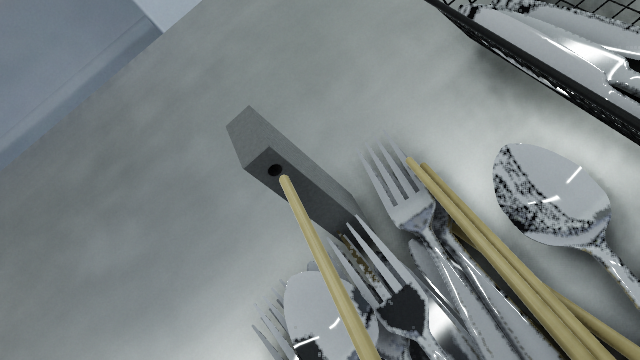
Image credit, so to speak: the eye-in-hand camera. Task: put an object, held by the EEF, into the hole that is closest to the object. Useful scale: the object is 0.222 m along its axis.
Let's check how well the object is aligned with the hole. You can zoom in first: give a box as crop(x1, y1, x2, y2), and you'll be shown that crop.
crop(200, 90, 320, 210)
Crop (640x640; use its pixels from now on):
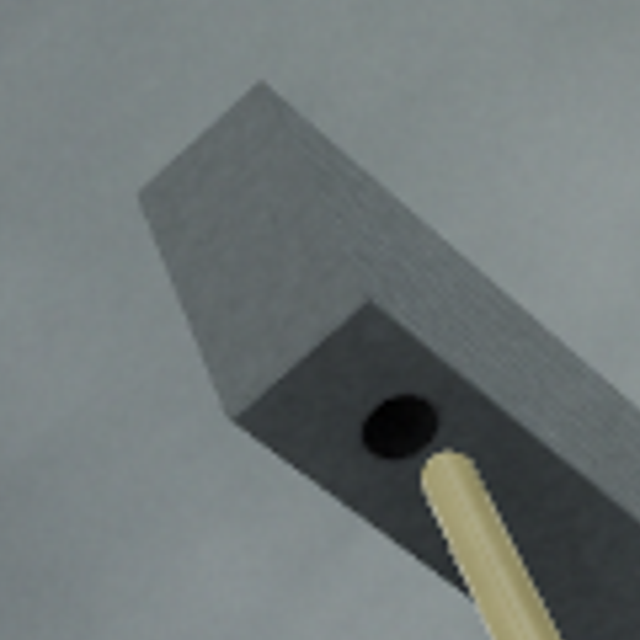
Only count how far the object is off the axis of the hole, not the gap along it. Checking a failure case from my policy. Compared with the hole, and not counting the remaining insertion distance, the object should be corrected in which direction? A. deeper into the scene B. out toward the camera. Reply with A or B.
A
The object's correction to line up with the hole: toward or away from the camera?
Away
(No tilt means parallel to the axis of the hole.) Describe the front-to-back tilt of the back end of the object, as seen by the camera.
Leaning away from the camera
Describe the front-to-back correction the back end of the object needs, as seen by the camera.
Leaning toward the camera
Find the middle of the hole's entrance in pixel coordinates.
(400, 428)
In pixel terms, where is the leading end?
(442, 464)
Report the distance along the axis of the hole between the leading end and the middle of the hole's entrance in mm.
12 mm
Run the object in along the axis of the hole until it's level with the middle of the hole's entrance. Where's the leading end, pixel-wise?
(395, 369)
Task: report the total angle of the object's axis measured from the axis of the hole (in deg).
6°
